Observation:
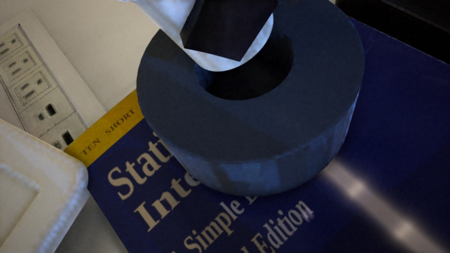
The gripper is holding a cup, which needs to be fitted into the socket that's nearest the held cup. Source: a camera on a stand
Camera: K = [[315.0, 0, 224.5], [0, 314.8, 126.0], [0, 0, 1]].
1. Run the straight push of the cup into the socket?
No. Swing the cup's tail end 16° right, pivoting on its leading end. Shift the cup 2.4 mm right and 3.5 mm toward the camera. Then push it straight in.
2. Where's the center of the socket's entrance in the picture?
[242, 58]
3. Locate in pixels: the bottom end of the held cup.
[231, 34]
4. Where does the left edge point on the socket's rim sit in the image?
[194, 70]
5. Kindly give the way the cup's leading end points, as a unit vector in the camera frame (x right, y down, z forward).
[0.45, 0.40, 0.80]
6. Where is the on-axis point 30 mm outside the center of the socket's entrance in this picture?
[230, 2]
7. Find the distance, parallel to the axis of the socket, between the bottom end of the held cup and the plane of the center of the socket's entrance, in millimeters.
12.0 mm
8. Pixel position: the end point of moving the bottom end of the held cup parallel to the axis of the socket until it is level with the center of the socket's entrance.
[236, 53]
